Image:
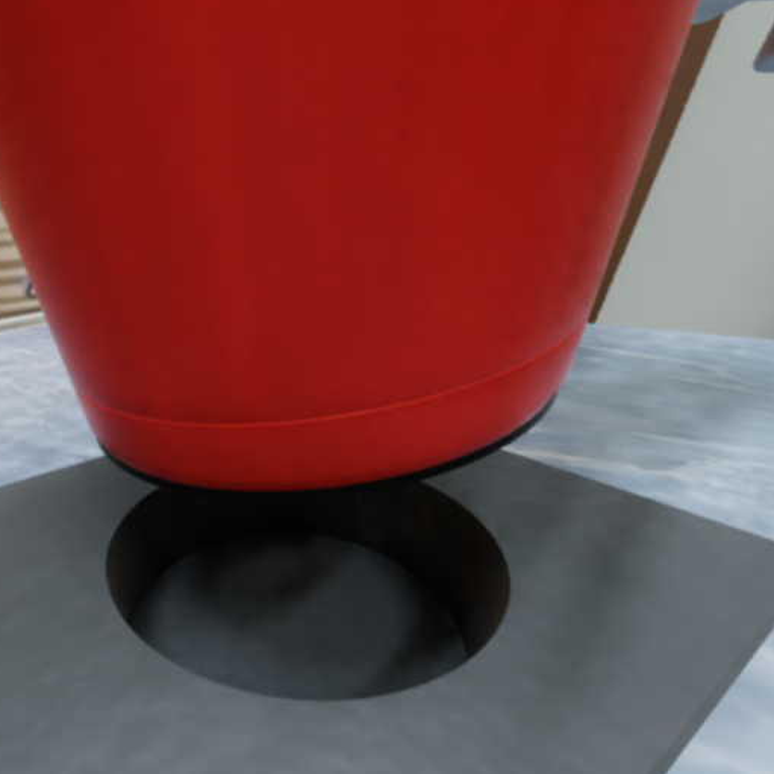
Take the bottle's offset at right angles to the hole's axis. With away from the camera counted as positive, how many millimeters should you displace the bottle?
-6.1 mm
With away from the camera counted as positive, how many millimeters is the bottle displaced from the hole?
6.1 mm
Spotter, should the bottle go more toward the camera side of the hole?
Yes
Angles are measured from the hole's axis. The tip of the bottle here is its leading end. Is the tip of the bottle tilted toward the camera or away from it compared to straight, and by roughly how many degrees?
Away from the camera, 6°
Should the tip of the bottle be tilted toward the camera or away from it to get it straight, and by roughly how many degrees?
Toward the camera, 6°
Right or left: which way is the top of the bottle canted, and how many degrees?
Left, 6 degrees
